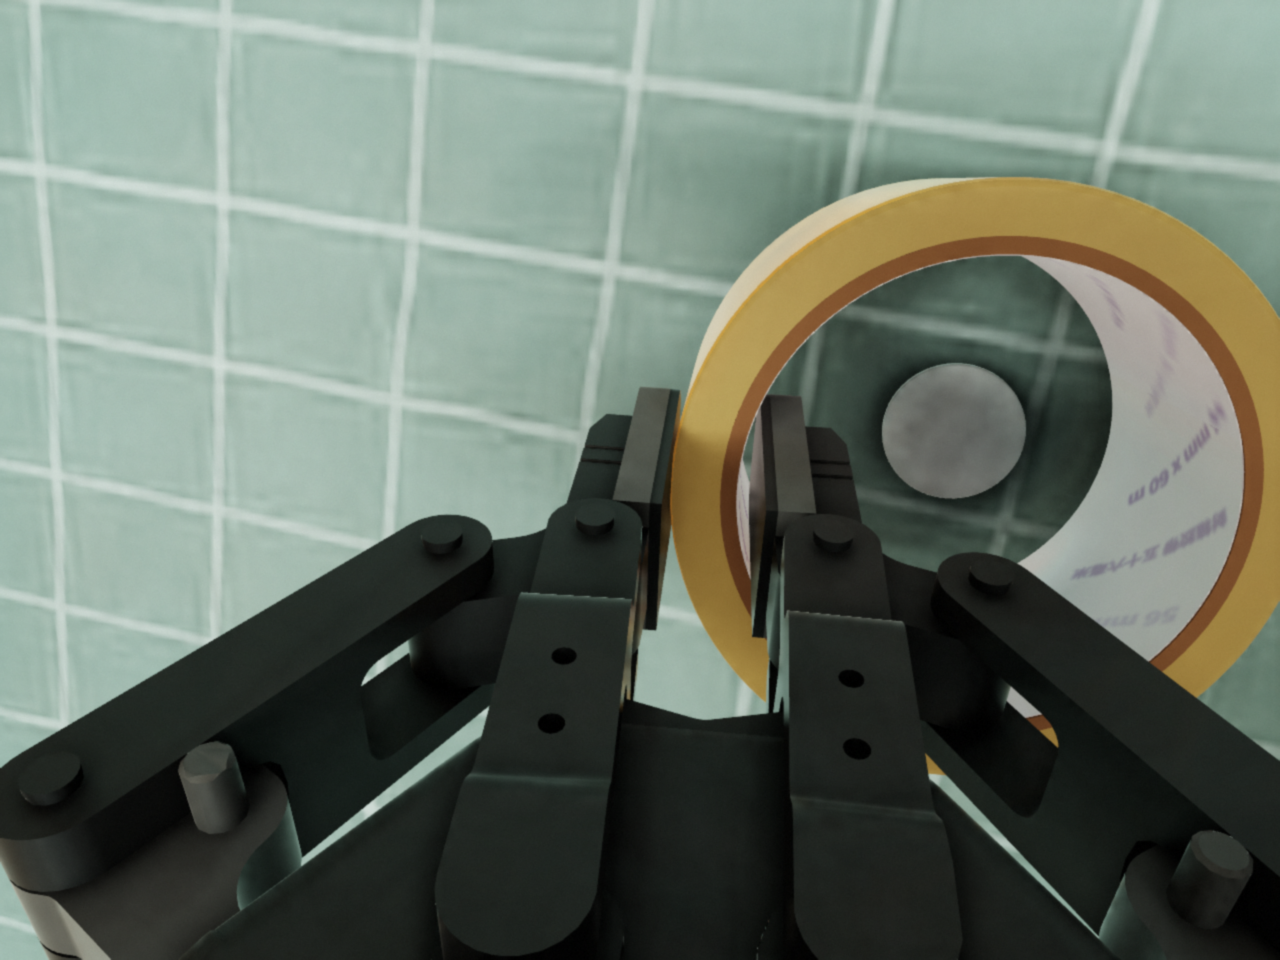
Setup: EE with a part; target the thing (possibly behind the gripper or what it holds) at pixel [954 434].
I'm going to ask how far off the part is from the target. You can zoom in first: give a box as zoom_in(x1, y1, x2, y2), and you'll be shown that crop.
zoom_in(550, 30, 1280, 760)
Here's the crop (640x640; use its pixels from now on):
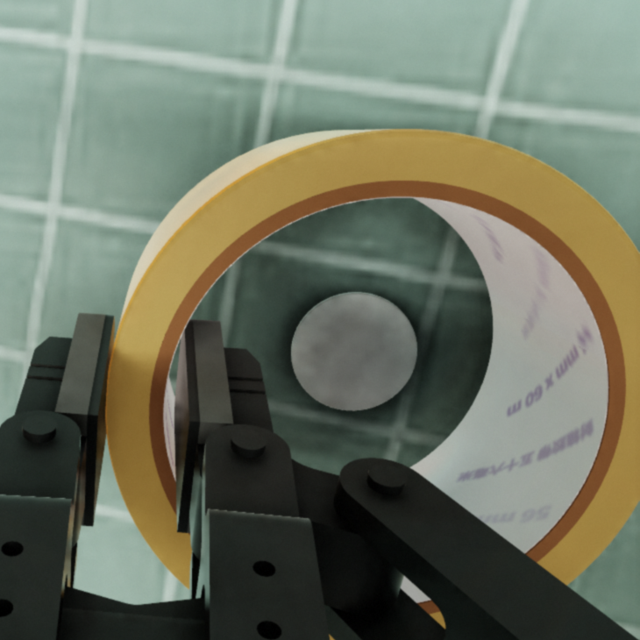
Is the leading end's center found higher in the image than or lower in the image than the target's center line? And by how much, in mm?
3.4 mm higher
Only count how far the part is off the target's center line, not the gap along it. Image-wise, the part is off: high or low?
High
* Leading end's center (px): (325, 344)
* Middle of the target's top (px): (354, 354)
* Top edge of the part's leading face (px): (343, 130)
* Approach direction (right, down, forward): [0.20, -0.28, 0.94]
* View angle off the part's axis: 17 degrees
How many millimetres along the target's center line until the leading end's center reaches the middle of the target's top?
Unclear from nearly end-on: roughly 0 to 18 mm. A look from the side would help.
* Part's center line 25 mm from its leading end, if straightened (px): (334, 371)
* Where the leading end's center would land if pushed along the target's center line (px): (324, 339)
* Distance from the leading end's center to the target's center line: 7.9 mm
